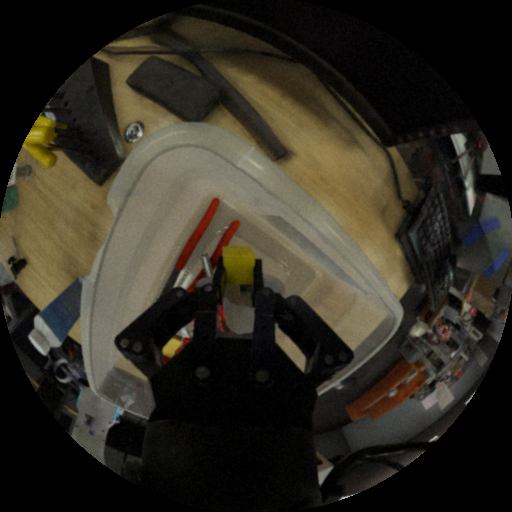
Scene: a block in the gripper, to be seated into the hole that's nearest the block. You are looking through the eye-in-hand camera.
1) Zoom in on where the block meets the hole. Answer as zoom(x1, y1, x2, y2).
zoom(190, 210, 310, 330)
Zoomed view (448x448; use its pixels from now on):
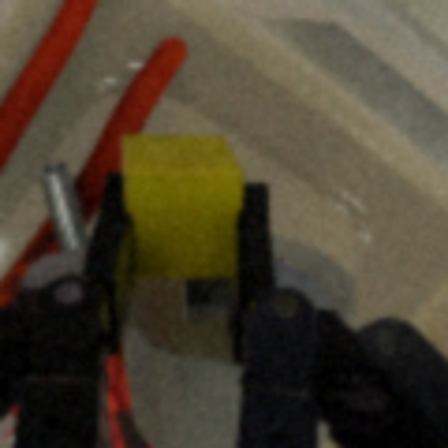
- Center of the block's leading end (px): (174, 251)
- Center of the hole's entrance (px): (236, 287)
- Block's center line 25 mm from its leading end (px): (180, 153)
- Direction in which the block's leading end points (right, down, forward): [-0.09, 0.93, 0.37]
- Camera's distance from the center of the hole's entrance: 16.5 cm
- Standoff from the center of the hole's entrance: 10.5 mm
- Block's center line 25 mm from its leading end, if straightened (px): (169, 153)
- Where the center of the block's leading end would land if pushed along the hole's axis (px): (177, 288)
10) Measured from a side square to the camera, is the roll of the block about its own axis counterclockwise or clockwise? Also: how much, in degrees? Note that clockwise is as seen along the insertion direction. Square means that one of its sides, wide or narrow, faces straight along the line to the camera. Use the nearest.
Counterclockwise, 8 degrees
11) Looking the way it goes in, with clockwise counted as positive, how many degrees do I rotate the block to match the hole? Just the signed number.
+7
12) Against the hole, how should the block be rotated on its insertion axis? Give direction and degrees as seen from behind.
Clockwise 7°
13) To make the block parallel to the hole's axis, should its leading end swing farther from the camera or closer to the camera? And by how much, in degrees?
Farther, 1 degree
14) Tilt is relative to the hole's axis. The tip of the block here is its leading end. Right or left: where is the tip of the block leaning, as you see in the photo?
left
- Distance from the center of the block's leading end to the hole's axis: 14.6 mm
